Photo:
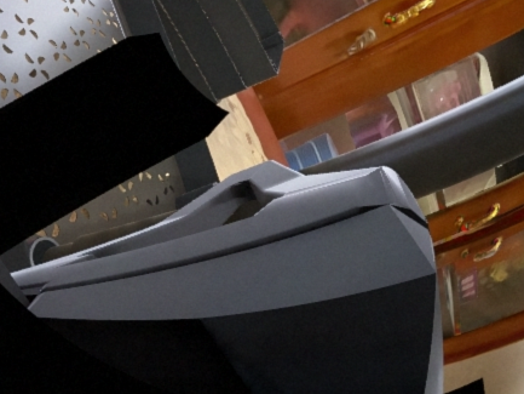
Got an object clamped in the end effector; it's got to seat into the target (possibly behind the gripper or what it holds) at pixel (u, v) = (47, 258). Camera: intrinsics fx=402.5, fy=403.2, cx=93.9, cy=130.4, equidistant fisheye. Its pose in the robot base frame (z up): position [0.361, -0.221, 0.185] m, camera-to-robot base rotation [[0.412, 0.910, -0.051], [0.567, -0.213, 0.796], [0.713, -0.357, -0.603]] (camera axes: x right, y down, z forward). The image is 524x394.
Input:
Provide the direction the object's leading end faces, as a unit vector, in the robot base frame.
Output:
[-0.01, -0.01, -1.00]
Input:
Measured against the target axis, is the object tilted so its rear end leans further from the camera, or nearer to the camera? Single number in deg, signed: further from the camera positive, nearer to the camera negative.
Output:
0
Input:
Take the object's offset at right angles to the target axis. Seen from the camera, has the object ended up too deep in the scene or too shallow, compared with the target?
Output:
Too deep
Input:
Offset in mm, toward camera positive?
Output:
-2.1 mm
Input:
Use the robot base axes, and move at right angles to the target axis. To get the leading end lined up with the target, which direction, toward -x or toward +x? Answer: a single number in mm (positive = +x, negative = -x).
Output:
-3.4
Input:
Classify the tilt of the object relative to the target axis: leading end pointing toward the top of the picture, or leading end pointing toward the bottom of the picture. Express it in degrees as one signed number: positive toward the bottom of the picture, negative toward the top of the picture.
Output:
0
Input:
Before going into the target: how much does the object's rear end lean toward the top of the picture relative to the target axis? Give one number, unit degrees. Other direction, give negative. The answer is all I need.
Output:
0
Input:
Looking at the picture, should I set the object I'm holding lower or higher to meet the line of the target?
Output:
higher
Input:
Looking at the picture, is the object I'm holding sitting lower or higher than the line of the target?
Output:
lower
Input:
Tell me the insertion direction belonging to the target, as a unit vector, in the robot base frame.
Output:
[0.00, 0.00, -1.00]
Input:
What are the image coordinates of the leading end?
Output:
[55, 264]
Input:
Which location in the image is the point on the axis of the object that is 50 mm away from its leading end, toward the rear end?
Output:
[162, 241]
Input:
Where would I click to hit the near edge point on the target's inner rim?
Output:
[33, 260]
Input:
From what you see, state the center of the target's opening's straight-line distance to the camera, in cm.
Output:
15.8 cm
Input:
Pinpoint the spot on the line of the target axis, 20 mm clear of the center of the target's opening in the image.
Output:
[83, 250]
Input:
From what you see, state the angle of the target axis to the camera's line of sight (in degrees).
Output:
40°
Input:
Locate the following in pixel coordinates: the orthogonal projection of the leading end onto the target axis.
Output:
[49, 257]
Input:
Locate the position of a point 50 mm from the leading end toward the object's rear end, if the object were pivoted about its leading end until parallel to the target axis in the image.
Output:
[161, 240]
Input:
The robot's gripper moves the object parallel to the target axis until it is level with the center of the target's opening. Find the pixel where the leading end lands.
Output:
[53, 264]
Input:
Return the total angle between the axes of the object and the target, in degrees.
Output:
1°
